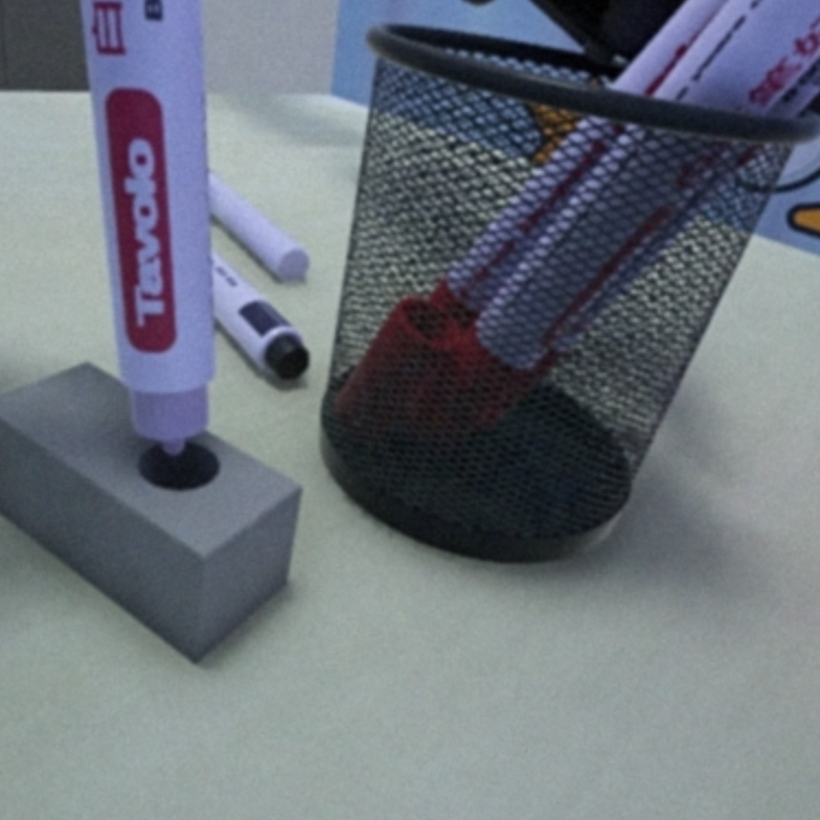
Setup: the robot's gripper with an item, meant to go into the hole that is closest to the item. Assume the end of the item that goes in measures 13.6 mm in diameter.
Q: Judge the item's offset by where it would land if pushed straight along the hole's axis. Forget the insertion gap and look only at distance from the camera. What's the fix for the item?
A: Move it toward the camera.
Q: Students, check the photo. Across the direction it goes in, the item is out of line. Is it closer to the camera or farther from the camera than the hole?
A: Farther
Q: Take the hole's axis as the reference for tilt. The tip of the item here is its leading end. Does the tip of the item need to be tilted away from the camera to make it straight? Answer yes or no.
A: yes
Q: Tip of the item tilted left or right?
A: Right
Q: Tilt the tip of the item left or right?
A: Left
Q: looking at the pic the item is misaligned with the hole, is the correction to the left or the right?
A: to the right
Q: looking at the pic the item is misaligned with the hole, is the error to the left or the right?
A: to the left
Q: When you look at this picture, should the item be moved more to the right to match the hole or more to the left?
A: right
